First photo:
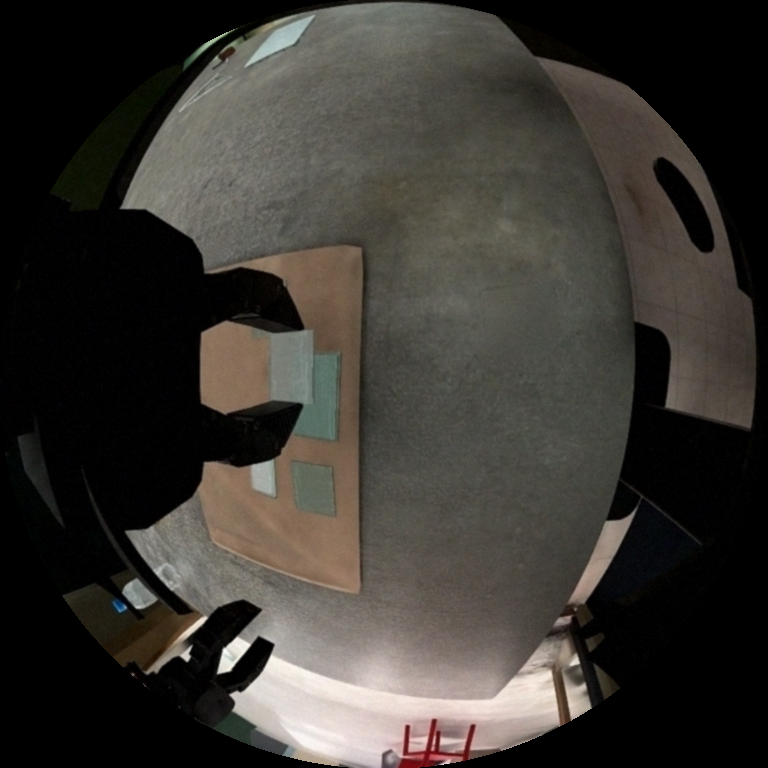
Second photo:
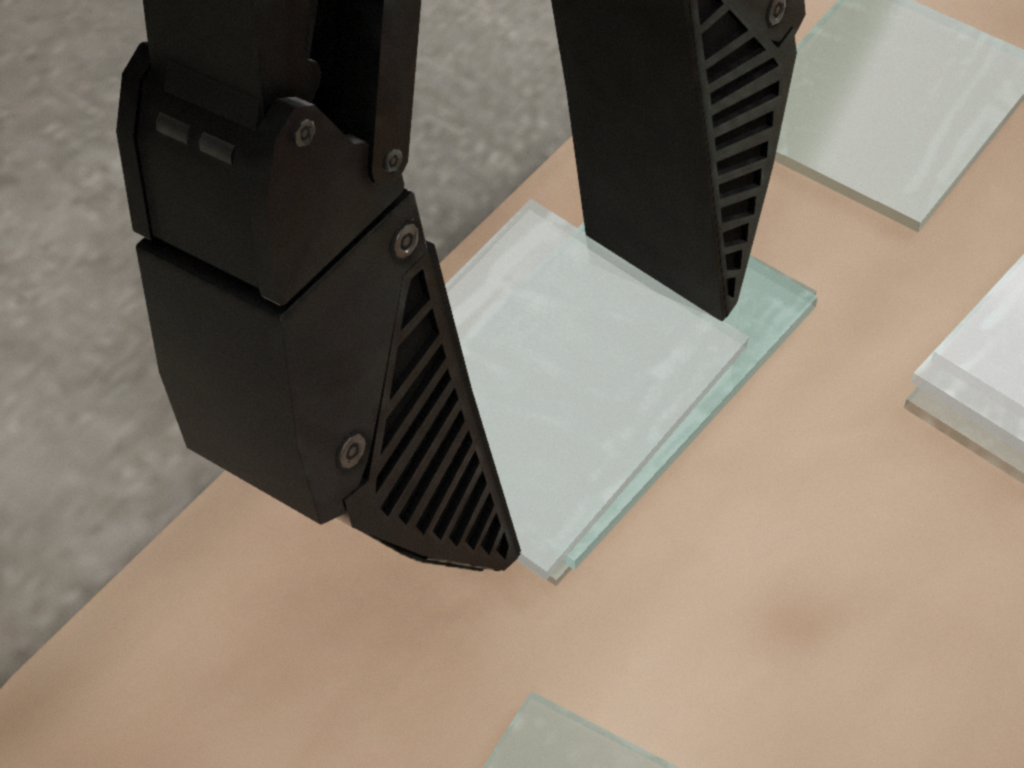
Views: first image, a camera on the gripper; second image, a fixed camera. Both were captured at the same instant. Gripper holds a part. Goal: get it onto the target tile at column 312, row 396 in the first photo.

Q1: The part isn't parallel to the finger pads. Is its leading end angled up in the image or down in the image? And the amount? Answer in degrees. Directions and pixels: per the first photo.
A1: Unclear from this view: probably between 32 degrees up and 22 degrees down. I'd look again from closer, or from another side.
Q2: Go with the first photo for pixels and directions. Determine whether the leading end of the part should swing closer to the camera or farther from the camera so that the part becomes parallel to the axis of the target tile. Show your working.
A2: If it were straight, the part would be seen about 34° from end-on
It's seen about 38° from end-on
Its tail end leans 38 - 34 = 4° farther from the camera, so its leading end points closer to the camera
Final answer: farther
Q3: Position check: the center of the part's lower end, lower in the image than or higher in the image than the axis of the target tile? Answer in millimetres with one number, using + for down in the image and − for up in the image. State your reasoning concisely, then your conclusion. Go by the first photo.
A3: Leading end at (291, 366), target tile at (312, 396)
Gap along the axis ≈ 24.6 mm
Pushed straight on, it lands at (307, 366)
Its miss has a component of 30.3 px up in the image
Scale that way ≈ 1.17 px/mm
Offset = 30.3 / 1.17 = 25.9 mm
Final answer: -25.9
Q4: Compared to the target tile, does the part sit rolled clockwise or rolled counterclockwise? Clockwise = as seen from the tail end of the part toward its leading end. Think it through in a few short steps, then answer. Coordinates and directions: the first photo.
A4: Across its leading end, its midline runs from (291, 401) to (292, 331)
Matched to the target tile, that would run from (290, 401) to (293, 331)
So it's rolled about 2° counterclockwise
Final answer: counterclockwise
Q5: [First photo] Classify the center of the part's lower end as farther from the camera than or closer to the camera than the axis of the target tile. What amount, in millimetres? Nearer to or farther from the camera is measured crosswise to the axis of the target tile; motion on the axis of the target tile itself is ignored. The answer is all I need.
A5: 1.9 mm farther
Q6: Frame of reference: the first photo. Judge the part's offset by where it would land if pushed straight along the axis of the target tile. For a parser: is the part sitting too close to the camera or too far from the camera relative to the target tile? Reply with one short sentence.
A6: It is too far from the camera.
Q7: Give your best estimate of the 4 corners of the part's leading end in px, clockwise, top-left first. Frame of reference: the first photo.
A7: (271, 333), (315, 330), (315, 404), (271, 399)
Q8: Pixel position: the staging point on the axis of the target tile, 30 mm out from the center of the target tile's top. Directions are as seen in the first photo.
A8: (293, 400)
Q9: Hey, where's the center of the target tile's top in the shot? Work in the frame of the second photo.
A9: (601, 357)
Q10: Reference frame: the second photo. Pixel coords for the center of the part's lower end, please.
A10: (537, 383)
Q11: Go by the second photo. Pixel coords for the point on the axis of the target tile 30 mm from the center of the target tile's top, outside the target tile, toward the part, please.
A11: (605, 249)
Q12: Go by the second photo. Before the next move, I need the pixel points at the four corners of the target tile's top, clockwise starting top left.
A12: (371, 422), (623, 180), (820, 295), (575, 563)
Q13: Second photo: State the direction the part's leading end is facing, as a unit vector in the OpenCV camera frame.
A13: [-0.05, 0.55, 0.84]
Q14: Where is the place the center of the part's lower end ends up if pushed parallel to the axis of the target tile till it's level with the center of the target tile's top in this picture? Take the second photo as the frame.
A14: (538, 468)
